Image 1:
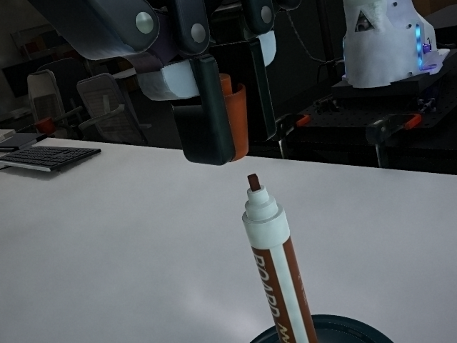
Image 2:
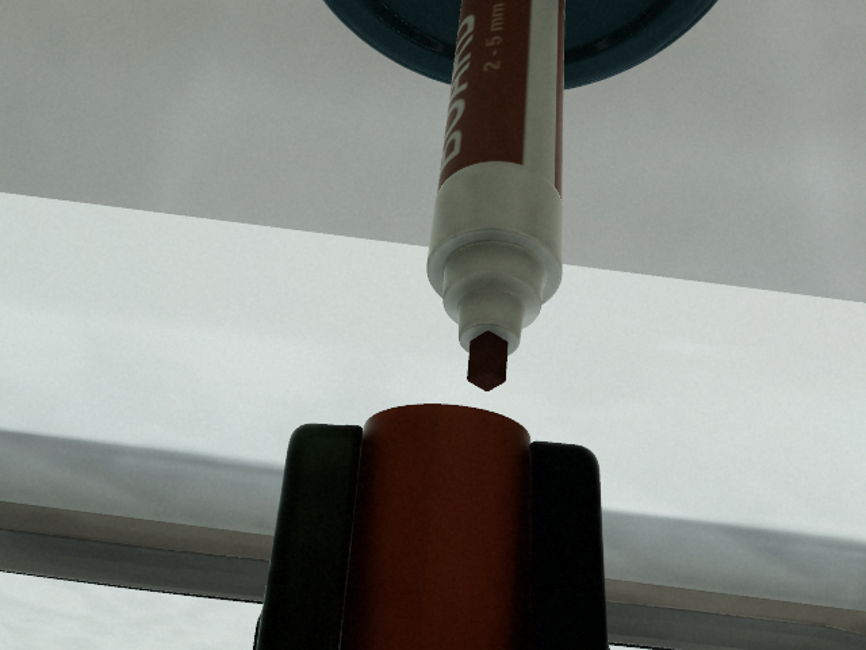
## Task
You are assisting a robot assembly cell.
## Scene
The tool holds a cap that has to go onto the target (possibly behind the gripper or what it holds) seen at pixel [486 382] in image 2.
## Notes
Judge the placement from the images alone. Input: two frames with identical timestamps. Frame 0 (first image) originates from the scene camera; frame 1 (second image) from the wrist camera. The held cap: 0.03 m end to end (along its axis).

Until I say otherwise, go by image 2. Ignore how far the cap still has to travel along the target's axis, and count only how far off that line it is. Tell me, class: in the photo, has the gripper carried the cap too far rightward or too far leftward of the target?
It has carried it too far leftward.
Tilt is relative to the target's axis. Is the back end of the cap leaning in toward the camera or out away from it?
away
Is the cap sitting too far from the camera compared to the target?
No
